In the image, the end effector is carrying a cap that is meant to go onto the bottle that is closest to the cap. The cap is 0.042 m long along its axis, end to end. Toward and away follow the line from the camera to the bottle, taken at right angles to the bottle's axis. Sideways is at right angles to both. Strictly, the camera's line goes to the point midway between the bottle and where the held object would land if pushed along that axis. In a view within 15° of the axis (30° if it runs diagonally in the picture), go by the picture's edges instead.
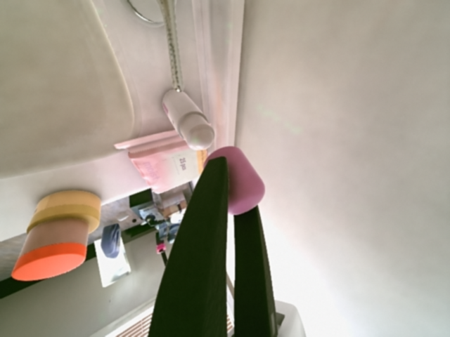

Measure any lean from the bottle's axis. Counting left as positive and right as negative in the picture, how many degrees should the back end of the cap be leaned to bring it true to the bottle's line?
-7°
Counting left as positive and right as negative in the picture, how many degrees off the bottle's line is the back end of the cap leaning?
7°
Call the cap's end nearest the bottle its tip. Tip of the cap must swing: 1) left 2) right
1
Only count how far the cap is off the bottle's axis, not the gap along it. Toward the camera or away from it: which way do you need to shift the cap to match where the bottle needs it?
Toward
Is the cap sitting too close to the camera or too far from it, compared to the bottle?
Too far
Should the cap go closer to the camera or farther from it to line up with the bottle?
Closer
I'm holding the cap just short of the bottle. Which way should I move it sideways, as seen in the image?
Left.
